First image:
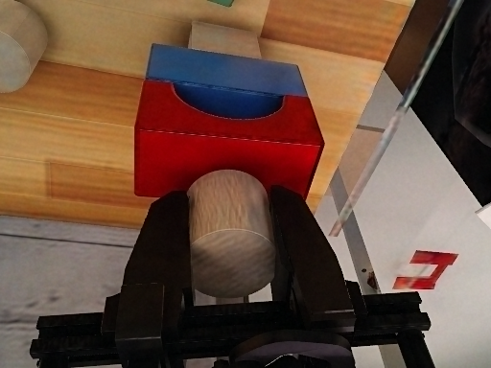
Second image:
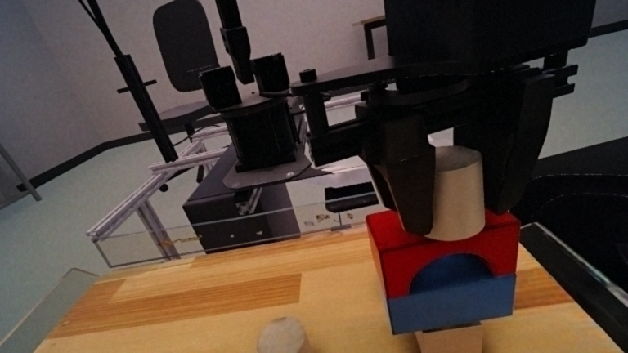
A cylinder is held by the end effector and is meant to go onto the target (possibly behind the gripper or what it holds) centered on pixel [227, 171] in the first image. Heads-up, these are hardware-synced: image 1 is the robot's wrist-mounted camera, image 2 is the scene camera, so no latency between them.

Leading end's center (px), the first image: (226, 203)
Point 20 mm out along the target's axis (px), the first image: (230, 214)
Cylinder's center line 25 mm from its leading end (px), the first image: (230, 255)
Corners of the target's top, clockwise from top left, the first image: (133, 126), (326, 144), (304, 209), (133, 198)
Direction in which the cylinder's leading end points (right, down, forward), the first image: [-0.08, -0.59, 0.81]
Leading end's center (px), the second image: (446, 221)
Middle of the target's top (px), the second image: (434, 217)
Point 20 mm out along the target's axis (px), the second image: (432, 179)
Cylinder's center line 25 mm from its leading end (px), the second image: (441, 168)
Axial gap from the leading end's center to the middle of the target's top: 4.3 mm
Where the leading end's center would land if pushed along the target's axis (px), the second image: (447, 229)
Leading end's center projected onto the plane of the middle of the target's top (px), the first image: (225, 194)
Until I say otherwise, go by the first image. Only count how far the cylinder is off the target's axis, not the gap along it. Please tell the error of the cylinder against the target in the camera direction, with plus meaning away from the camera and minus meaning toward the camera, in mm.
+10.2 mm
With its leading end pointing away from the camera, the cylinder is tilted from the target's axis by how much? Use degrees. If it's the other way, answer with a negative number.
5.5
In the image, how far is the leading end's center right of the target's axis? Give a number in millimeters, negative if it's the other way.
-1.0
